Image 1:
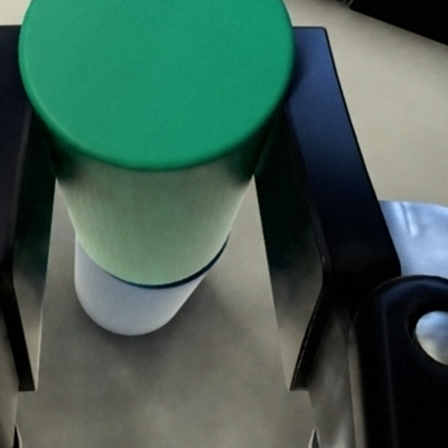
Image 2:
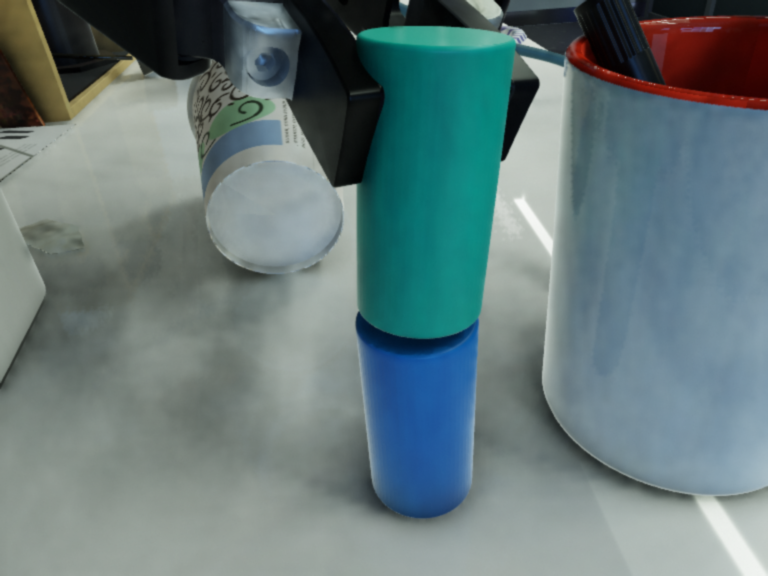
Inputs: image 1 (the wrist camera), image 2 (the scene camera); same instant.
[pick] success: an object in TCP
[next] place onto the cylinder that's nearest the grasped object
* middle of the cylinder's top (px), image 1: (154, 209)
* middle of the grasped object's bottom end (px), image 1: (152, 206)
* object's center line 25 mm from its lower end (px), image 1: (153, 156)
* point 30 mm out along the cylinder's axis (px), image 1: (175, 147)
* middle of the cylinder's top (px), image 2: (416, 316)
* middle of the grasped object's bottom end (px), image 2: (418, 304)
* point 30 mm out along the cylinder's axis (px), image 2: (413, 201)
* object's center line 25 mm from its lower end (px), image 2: (424, 205)
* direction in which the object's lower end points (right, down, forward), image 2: [-0.02, 0.86, 0.51]
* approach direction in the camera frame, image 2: [0.05, 0.83, 0.56]
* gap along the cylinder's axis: 3.1 mm
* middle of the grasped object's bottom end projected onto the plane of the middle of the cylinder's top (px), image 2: (418, 314)
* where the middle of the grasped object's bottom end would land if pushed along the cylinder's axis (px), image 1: (150, 211)
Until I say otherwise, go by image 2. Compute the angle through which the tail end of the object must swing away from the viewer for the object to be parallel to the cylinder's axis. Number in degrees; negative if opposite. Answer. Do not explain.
-3
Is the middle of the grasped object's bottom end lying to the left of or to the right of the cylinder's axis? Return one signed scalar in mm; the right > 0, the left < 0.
0.6
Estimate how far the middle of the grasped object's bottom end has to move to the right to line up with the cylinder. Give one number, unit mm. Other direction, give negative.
-0.6
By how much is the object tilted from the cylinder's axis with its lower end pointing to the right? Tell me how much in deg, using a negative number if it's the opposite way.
-4
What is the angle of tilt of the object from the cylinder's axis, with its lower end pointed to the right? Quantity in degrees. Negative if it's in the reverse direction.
-4
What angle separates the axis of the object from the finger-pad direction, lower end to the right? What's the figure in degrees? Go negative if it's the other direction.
-1
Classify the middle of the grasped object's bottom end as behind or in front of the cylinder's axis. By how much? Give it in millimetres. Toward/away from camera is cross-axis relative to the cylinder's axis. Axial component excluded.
behind, 0.7 mm
